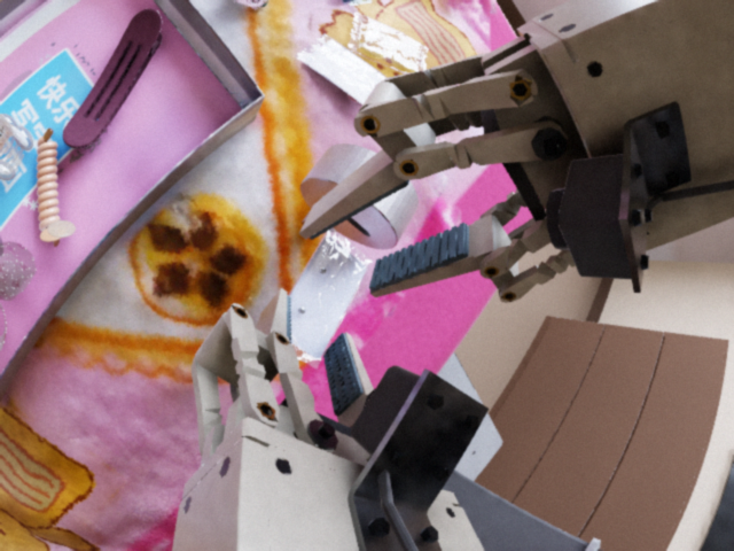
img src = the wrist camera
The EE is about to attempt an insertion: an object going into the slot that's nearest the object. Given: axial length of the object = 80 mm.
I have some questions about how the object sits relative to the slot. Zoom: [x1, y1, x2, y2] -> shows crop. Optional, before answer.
[210, 150, 420, 360]
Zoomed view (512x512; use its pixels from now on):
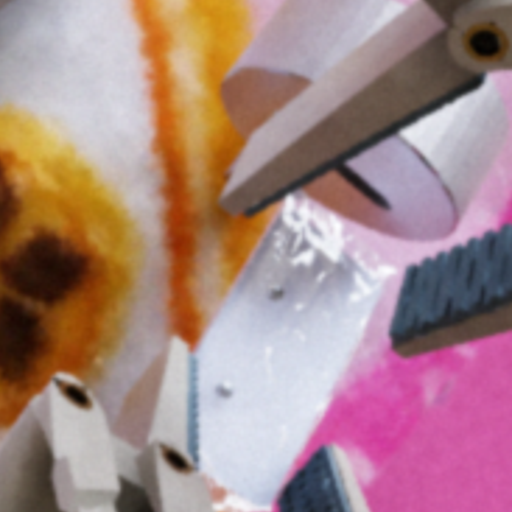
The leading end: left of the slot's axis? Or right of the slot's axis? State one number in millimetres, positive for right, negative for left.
+11.9
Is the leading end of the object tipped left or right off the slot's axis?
Left
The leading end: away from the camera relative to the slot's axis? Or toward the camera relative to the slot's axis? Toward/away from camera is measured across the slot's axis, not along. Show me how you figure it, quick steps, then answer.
Leading end at [347, 227], slot at [333, 162]
Gap along the axis ≈ 5.9 mm
Pushed straight in, it lands at [358, 209]
Its miss has a component of 26.0 px away from the camera
Scale that way ≈ 1.36 px/mm
Offset = 26.0 / 1.36 = 19.1 mm
Answer: Away
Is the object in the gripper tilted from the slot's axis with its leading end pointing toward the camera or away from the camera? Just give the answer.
Away
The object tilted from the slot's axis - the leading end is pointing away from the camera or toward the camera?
Away
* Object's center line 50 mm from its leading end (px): [256, 388]
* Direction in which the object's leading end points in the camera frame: [0.42, -0.81, 0.40]
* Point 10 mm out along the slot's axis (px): [312, 194]
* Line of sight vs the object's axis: 63 deg
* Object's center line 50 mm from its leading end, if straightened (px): [246, 388]
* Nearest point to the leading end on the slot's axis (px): [321, 181]
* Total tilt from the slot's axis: 10 deg
